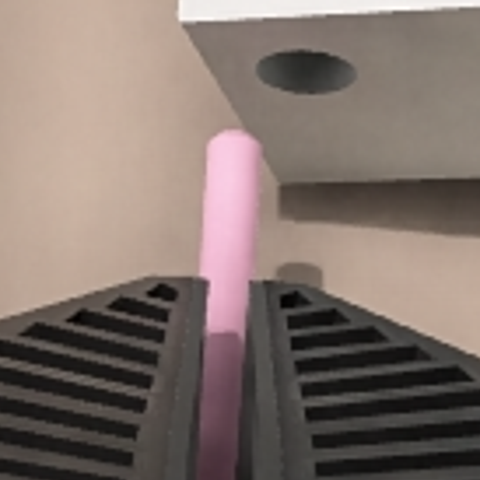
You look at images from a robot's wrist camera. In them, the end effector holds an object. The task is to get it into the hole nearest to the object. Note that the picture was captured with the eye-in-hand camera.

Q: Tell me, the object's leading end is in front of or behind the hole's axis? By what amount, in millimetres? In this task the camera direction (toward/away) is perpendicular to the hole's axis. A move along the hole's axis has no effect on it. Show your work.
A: Leading end at (235, 137), hole at (306, 72)
Gap along the axis ≈ 5.2 mm
Pushed straight in, it lands at (240, 79)
Its miss has a component of 11.6 px away from the viewer
Scale that way ≈ 5.15 px/mm
Offset = 11.6 / 5.15 = 2.3 mm
=> behind, 2.3 mm
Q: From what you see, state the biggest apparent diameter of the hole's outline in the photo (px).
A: 102 px
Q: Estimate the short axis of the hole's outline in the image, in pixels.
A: 43 px
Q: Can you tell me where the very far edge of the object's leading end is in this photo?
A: (235, 148)
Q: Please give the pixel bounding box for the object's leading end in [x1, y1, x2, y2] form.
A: [208, 126, 262, 148]
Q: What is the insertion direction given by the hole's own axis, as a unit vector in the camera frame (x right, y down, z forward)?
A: [0.06, -0.91, 0.41]
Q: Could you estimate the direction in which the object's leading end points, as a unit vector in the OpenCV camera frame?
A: [0.04, -0.91, 0.42]
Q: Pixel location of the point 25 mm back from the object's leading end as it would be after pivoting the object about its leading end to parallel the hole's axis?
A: (212, 436)
